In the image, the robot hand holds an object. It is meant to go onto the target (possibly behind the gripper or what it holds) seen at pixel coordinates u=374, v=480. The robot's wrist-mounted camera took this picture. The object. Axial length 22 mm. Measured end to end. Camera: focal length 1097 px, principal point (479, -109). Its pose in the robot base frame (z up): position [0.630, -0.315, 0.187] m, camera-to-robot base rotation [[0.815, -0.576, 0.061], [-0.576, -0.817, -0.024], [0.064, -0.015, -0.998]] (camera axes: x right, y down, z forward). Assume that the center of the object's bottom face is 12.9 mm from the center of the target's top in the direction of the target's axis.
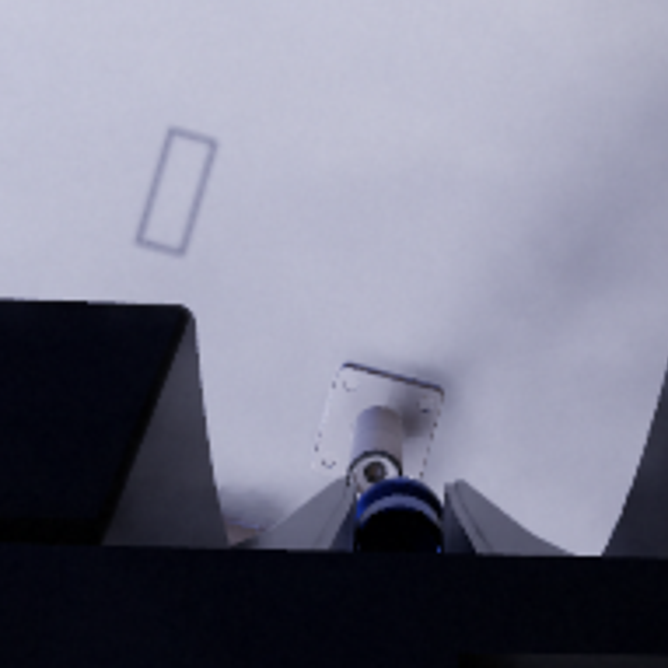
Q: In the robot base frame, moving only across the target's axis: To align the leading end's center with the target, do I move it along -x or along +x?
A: -x
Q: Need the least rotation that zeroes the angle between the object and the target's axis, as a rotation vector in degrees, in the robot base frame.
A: [13, -10, 0]
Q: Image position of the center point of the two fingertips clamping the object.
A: (394, 509)
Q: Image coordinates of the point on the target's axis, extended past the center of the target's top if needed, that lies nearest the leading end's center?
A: (371, 529)
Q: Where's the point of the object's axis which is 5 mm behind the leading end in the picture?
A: (397, 542)
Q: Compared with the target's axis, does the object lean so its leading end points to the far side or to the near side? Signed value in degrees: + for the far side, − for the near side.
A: 16
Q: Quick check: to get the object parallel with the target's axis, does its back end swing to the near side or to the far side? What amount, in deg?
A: far side, 16 degrees
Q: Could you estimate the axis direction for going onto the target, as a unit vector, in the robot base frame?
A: [0.00, 0.00, -1.00]
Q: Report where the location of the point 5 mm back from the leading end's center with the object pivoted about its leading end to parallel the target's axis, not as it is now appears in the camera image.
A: (397, 554)
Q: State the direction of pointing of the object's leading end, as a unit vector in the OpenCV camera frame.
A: [-0.07, 0.29, 0.95]
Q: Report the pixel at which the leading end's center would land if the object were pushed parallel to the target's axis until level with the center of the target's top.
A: (398, 483)
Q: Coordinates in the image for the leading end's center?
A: (398, 532)
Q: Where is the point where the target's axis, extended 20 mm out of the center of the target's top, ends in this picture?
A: (370, 560)
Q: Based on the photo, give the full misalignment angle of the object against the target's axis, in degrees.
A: 16 degrees
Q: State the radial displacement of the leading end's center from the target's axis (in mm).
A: 3.6 mm
